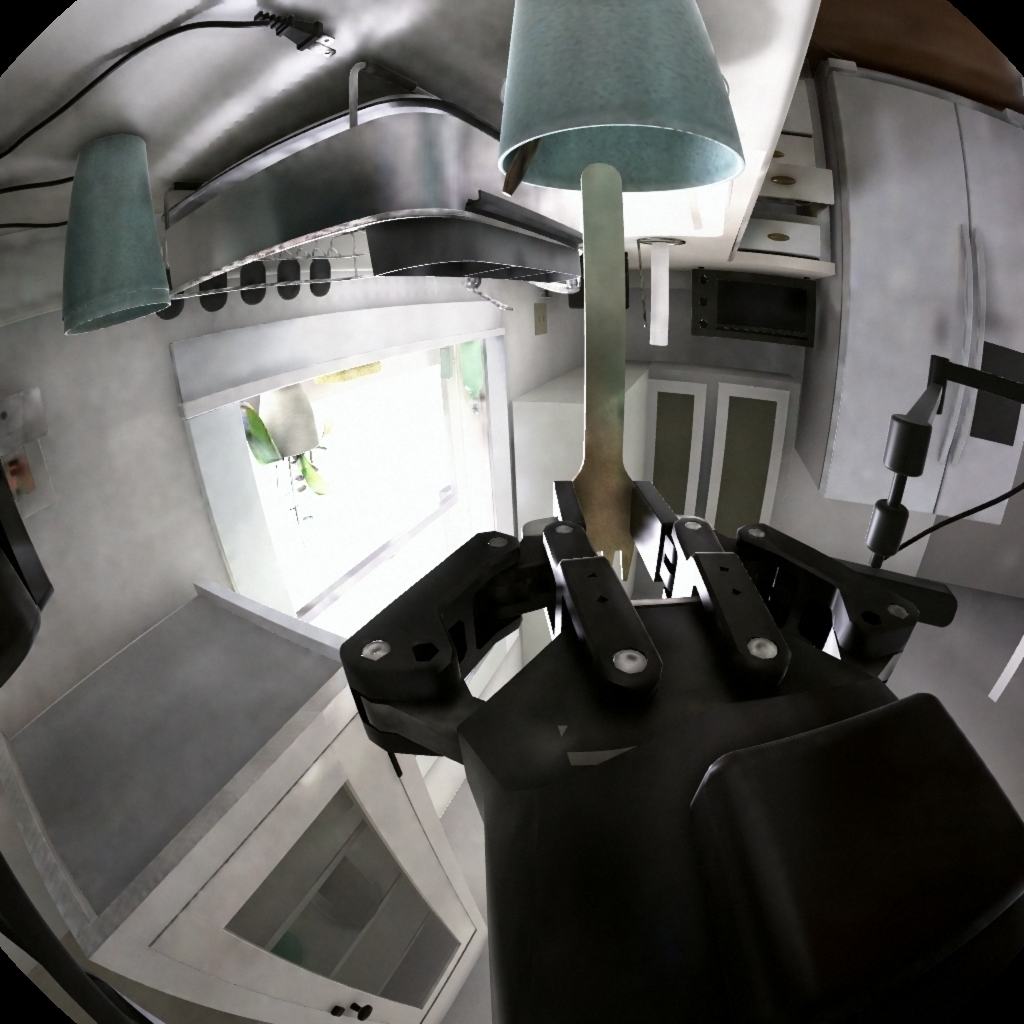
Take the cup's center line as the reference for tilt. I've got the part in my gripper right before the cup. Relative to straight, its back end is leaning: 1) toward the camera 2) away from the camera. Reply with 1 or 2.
1
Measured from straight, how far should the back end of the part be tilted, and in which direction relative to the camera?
4°, away from the camera
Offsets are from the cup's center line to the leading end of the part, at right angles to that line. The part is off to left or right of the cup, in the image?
Left
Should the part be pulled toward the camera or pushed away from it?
pushed
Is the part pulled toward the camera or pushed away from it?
pulled
